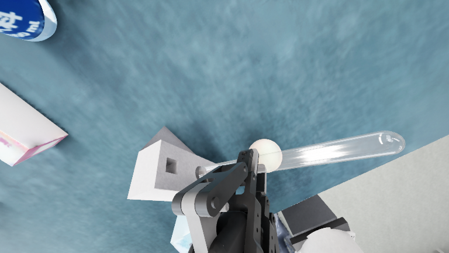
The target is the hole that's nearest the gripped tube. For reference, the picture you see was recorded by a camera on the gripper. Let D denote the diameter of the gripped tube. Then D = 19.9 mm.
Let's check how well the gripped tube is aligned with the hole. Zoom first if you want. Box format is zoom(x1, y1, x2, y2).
zoom(140, 130, 240, 230)
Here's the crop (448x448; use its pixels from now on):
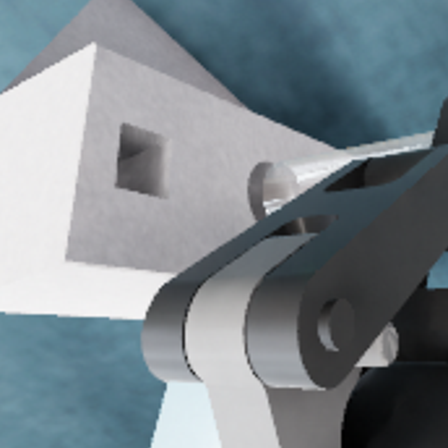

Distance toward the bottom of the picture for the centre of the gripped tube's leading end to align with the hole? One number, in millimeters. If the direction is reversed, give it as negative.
0

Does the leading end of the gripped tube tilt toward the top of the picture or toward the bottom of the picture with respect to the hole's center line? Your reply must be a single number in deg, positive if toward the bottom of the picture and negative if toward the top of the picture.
-8

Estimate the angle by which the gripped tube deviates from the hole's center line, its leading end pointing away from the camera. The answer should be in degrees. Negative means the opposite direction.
3

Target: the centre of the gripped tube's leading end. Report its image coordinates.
(282, 194)

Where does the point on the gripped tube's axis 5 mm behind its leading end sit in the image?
(294, 192)

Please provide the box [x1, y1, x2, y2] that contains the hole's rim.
[247, 161, 295, 237]

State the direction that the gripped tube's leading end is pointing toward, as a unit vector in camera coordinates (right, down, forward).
[-0.86, 0.28, 0.43]

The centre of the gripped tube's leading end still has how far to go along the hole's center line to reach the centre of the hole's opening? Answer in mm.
4 mm

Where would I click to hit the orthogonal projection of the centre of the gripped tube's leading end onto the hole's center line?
(282, 194)

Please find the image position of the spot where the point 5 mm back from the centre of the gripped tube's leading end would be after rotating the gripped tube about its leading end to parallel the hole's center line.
(294, 189)

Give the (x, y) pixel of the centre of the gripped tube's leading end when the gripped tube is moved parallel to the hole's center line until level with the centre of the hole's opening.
(272, 198)

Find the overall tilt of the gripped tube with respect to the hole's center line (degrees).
9
